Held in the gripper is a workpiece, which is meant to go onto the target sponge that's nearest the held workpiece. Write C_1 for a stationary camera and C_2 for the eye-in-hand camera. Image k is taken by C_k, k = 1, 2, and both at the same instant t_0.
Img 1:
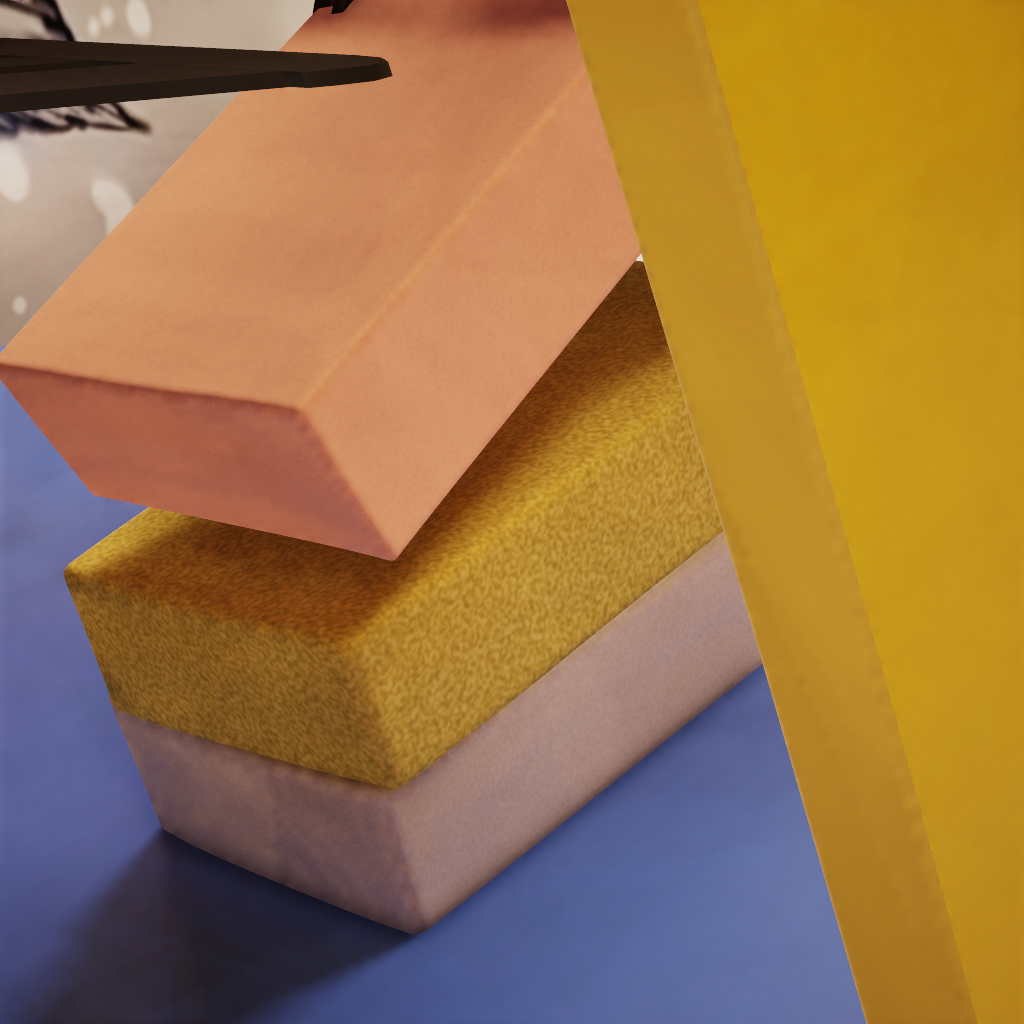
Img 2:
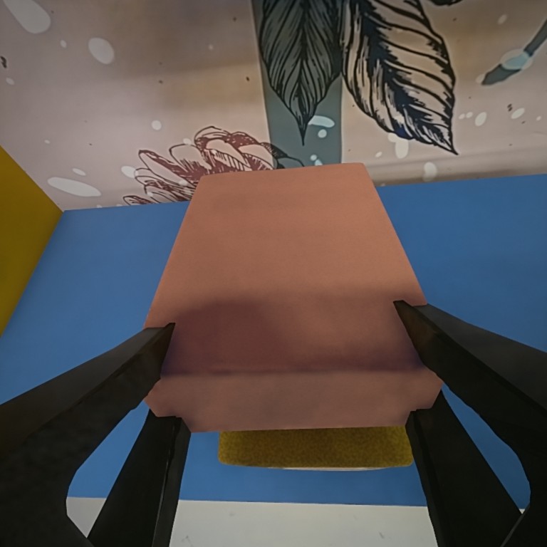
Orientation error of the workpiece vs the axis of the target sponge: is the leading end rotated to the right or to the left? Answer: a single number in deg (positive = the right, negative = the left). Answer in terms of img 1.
12

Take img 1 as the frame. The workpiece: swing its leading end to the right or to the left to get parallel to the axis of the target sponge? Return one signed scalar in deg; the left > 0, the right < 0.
12

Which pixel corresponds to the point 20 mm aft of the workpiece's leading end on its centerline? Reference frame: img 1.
(367, 200)

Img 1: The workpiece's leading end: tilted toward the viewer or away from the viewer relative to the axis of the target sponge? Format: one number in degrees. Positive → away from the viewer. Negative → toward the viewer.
9

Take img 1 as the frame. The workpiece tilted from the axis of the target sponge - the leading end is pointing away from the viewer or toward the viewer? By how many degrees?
9° away

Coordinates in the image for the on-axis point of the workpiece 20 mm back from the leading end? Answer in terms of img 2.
(284, 256)

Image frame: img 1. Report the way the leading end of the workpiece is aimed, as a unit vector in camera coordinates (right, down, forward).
[0.44, 0.71, 0.56]

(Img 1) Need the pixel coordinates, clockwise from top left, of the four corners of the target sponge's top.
(43, 571), (521, 243), (823, 268), (337, 638)

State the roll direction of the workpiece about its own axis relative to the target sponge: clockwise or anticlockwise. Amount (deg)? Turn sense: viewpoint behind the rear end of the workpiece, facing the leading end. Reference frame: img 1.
0°

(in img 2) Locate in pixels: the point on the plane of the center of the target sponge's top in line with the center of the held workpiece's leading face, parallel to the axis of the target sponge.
(292, 319)

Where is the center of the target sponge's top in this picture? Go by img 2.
(306, 318)

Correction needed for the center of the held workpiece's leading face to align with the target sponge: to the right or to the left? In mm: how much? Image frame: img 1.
4 mm left

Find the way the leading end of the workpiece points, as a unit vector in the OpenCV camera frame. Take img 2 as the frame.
[0.11, 0.73, 0.67]

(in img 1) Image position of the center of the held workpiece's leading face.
(429, 301)

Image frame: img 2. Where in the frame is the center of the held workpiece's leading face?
(289, 296)

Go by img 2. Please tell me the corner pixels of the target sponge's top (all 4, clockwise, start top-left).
(236, 226), (364, 215), (420, 466), (221, 470)

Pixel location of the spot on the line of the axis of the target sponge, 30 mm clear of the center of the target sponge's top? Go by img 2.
(304, 282)

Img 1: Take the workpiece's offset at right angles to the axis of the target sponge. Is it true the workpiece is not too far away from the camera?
Yes

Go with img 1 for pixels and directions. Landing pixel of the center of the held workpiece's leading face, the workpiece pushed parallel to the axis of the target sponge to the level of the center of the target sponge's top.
(468, 421)

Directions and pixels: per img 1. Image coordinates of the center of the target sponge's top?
(440, 417)
